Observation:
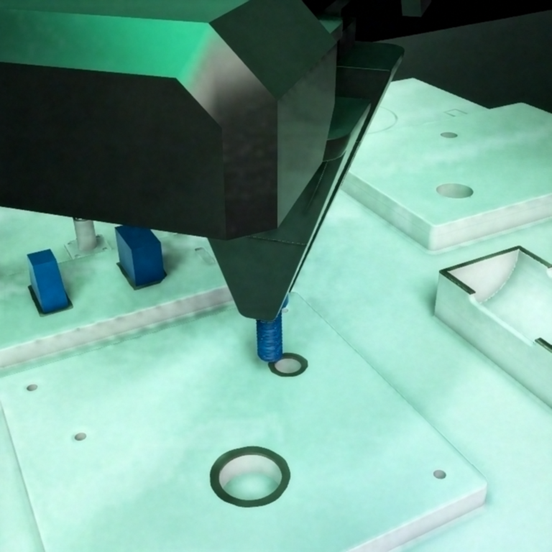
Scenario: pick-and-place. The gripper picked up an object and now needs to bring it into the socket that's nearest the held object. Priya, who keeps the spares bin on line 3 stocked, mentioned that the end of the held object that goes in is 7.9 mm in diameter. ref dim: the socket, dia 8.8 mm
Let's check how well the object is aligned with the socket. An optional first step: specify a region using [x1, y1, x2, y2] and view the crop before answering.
[220, 310, 320, 410]
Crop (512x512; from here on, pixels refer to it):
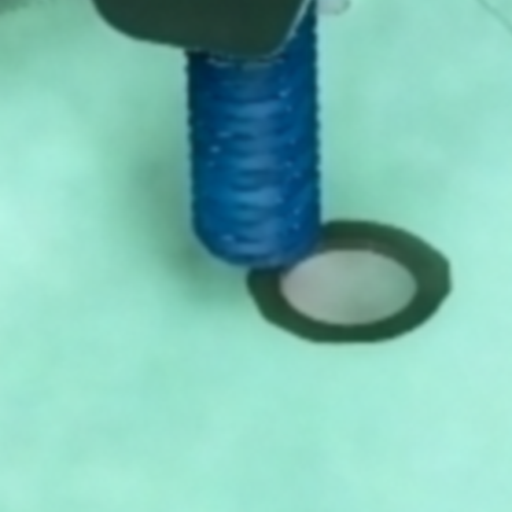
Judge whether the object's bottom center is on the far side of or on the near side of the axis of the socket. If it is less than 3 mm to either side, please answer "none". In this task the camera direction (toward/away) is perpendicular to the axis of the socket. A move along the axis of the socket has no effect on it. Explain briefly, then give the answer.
Bottom at (257, 230), socket at (349, 281)
Gap along the axis ≈ 8.1 mm
Pushed straight in, it lands at (259, 332)
Its miss has a component of 49.9 px to the near side
Scale that way ≈ 9.97 px/mm
Offset = 49.9 / 9.97 = 5.0 mm
Final answer: Near side
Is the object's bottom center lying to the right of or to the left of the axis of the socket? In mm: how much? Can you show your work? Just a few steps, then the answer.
Bottom at (257, 230), socket at (349, 281)
Gap along the axis ≈ 8.1 mm
Pushed straight in, it lands at (259, 332)
Its miss has a component of 90.5 px left
Scale that way ≈ 15.77 px/mm
Offset = 90.5 / 15.77 = 5.7 mm
Final answer: Left, 5.7 mm
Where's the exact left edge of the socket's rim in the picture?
(279, 282)
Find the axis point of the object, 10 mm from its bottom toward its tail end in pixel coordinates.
(252, 96)
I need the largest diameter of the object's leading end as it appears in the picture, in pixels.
129 px
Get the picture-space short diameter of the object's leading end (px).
77 px
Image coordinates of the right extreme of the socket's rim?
(418, 280)
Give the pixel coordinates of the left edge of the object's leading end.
(192, 231)
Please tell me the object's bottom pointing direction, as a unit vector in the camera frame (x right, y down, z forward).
[0.02, 0.86, 0.51]
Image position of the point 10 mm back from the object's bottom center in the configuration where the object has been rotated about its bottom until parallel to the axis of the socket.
(253, 98)
